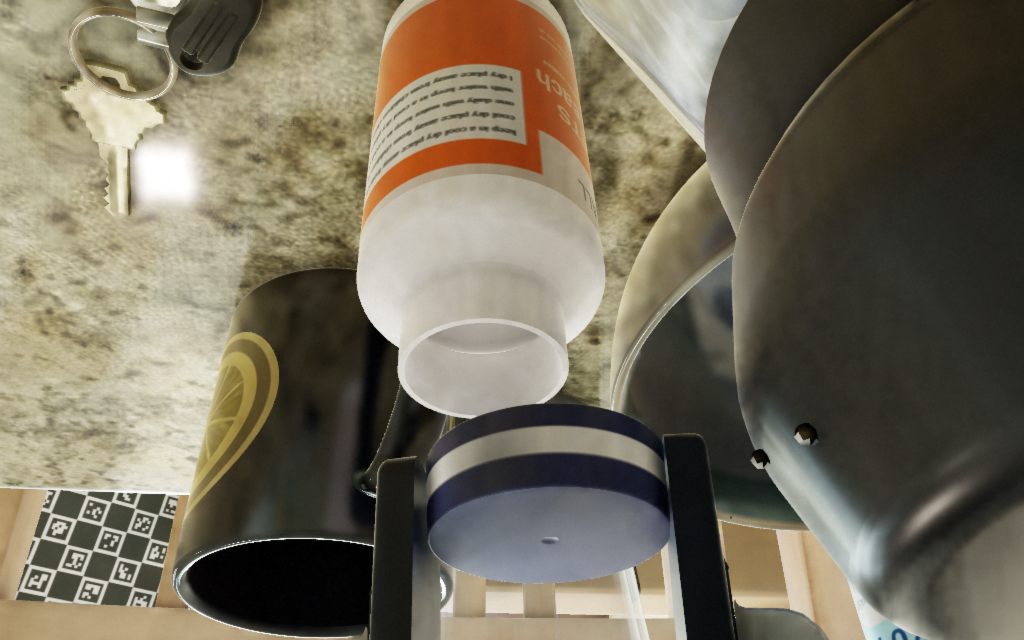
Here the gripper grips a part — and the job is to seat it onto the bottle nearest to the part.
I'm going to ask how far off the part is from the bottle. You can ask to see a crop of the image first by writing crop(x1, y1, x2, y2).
crop(300, 170, 770, 640)
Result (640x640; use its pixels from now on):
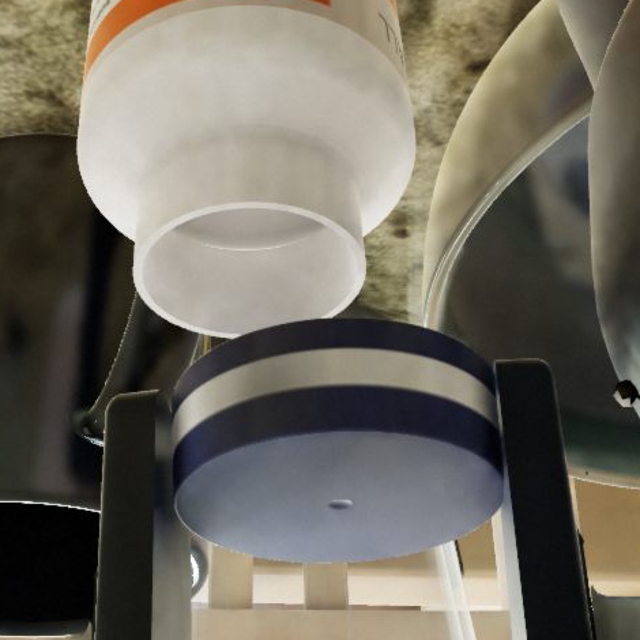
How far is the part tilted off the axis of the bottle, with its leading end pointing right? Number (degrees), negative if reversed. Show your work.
Leading end at (334, 401)
10 mm back along its center line: (338, 477)
If it were straight, that would be at (339, 476)
The difference has a component of 1.3 px left
At about 8.45 px/mm, that's 1.3 / 8.45 = 0.2 mm
Its rear end leans asin(0.2 / 10) = 1° that way, so its leading end points right
So: 1
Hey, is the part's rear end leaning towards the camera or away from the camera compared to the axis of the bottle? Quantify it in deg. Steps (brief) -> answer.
Leading end at (334, 401)
10 mm back along its center line: (338, 477)
If it were straight, that would be at (339, 476)
The difference has a component of 1.0 px away from the camera
At about 3.74 px/mm, that's 1.0 / 3.74 = 0.3 mm
Its rear end leans asin(0.3 / 10) = 2° that way, so its leading end points towards the camera
So: away, 2°
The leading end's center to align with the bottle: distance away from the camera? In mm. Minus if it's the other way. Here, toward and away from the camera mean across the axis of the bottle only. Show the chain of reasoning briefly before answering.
Leading end at (334, 401), bottle at (250, 276)
Gap along the axis ≈ 20.1 mm
Pushed straight on, it lands at (324, 269)
Its miss has a component of 2.7 px towards the camera
Scale that way ≈ 4.32 px/mm
Offset = 2.7 / 4.32 = 0.6 mm
So: 0.6
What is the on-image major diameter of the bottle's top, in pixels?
234 px
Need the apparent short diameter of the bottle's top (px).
138 px
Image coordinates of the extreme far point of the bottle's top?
(256, 339)
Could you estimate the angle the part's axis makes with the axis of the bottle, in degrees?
2°
